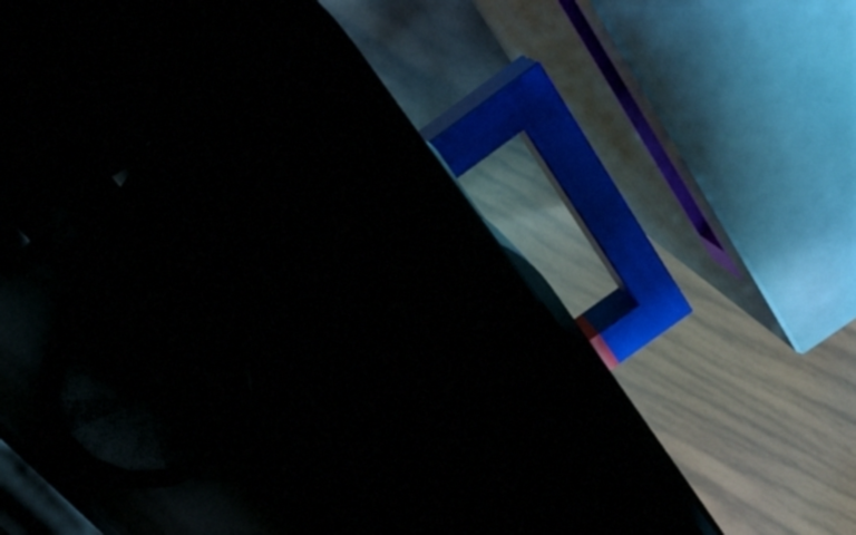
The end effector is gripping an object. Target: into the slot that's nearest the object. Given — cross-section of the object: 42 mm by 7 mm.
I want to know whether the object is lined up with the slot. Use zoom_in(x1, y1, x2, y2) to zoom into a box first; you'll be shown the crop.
zoom_in(326, 0, 856, 530)
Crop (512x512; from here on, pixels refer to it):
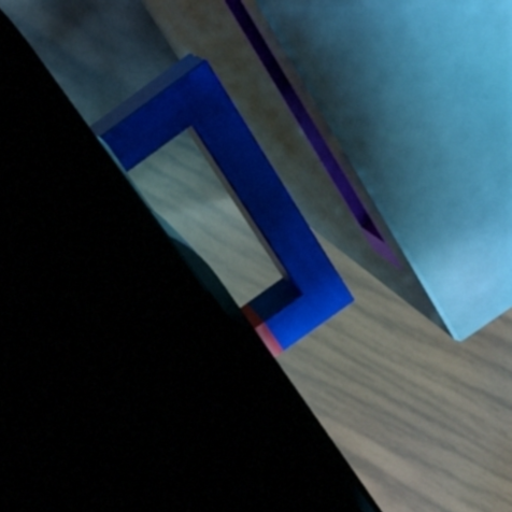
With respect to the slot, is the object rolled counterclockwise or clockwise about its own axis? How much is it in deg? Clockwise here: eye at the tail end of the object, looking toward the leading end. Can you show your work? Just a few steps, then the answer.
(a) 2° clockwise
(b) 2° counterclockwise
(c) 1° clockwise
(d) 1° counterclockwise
Across its leading end, its midline runs from [198, 55] to [344, 291]
Matched to the slot, that would run from [196, 54] to [346, 293]
So it's rolled about 2° clockwise
Final answer: a
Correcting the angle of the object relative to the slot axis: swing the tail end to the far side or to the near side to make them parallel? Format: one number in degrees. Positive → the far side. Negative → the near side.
1
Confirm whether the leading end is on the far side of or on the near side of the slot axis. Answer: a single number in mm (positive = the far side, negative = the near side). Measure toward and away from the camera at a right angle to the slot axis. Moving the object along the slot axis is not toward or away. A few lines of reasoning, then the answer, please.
Leading end at [276, 181], slot at [304, 120]
Gap along the axis ≈ 8.6 mm
Pushed straight in, it lands at [328, 144]
Its miss has a component of 5.2 px to the near side
Scale that way ≈ 1.57 px/mm
Offset = 5.2 / 1.57 = 3.3 mm
Final answer: -3.3
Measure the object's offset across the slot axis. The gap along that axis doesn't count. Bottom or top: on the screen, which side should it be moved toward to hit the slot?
top
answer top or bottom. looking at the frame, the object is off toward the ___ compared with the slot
bottom
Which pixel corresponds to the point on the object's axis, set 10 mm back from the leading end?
[216, 224]
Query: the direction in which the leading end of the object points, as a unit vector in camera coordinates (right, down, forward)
[0.81, -0.59, -0.05]
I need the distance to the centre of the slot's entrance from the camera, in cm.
12.6 cm
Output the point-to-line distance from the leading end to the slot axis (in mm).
5.7
